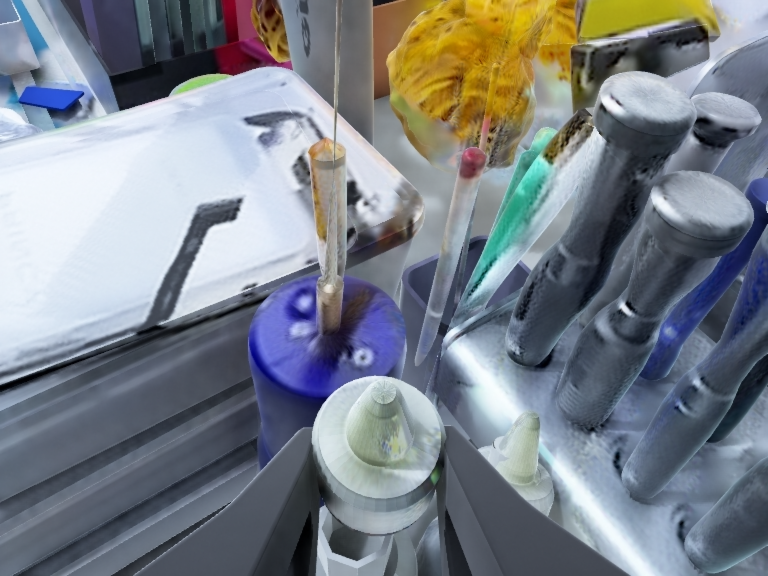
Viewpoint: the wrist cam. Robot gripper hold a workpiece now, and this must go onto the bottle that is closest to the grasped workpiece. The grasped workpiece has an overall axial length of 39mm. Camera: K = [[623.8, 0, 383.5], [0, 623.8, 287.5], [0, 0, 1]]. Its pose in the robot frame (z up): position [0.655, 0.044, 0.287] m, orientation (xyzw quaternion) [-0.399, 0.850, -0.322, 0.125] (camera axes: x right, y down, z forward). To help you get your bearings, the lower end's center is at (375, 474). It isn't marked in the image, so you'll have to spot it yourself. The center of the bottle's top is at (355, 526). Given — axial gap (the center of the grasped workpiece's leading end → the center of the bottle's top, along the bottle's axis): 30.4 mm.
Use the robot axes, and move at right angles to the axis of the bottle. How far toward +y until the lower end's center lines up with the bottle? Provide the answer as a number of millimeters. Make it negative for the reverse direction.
2.2
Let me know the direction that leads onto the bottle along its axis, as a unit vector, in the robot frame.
[0.00, 0.00, -1.00]
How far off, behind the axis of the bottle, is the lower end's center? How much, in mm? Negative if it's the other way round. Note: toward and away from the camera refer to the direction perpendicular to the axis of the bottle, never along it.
-0.8
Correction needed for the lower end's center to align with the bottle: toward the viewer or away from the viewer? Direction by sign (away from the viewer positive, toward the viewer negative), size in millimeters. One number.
0.8
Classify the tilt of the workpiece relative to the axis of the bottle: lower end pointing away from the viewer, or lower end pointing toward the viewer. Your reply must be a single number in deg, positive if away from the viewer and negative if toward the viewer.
7
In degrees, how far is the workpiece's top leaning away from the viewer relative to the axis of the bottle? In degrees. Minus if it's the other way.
-7
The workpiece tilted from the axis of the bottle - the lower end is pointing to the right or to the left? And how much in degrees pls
right, 1 degree
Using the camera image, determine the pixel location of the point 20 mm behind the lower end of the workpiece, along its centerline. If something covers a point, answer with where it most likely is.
(376, 437)
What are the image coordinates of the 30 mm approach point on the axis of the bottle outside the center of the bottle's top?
(356, 470)
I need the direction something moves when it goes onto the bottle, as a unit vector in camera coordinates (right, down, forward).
[-0.04, 0.65, 0.76]
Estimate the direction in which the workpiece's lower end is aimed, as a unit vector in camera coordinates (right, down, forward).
[-0.02, 0.55, 0.83]
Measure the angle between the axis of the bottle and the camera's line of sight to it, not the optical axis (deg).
19 degrees
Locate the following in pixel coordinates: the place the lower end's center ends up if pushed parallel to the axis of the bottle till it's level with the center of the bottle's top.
(371, 530)
